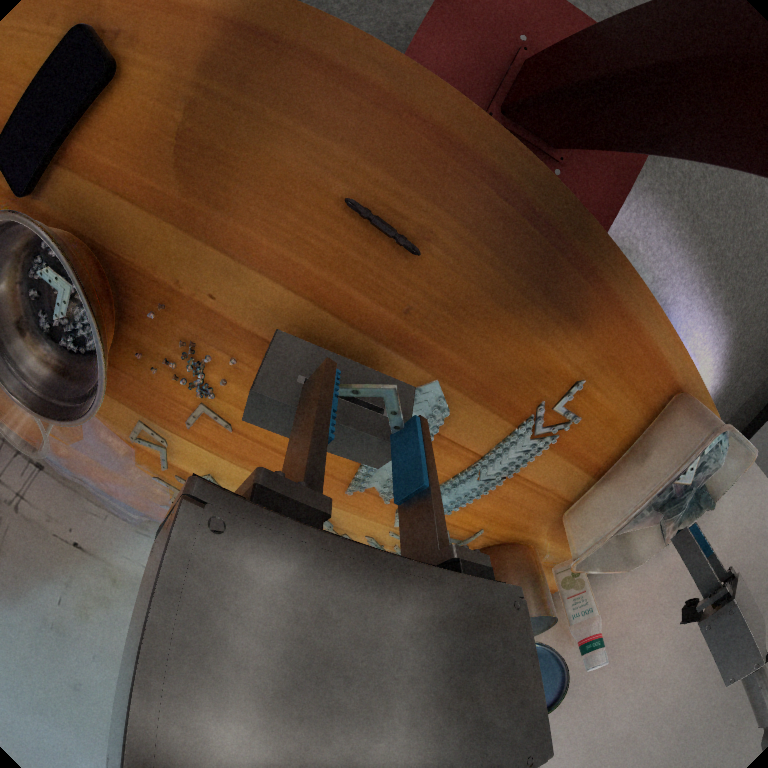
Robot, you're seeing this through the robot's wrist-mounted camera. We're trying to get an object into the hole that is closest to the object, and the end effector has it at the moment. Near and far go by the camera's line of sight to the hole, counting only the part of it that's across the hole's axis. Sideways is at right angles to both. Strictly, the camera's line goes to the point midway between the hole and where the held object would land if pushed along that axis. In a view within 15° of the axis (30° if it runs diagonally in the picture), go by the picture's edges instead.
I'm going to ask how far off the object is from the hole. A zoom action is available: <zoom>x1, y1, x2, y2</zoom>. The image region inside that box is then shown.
<zoom>250, 360, 440, 550</zoom>
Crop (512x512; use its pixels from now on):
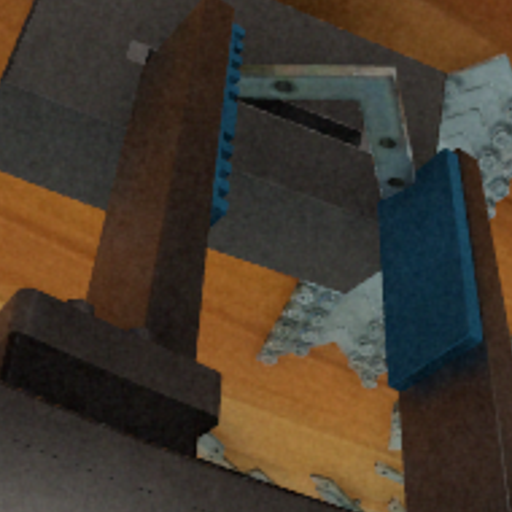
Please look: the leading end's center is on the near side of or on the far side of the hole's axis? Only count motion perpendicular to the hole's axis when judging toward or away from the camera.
near side
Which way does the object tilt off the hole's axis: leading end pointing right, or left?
left
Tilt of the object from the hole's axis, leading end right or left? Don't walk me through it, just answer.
left
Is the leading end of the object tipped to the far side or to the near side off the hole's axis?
near side
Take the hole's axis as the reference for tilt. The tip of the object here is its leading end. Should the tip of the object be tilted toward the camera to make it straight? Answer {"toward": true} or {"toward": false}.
{"toward": false}
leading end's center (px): (287, 147)
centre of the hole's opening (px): (256, 99)
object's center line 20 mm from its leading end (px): (345, 106)
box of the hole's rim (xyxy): [144, 47, 362, 148]
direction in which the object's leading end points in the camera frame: [-0.59, 0.44, 0.68]
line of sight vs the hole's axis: 35 degrees
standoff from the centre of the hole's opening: 19.9 mm
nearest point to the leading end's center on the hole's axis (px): (289, 57)
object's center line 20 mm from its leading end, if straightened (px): (328, 103)
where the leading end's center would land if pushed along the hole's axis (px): (252, 184)
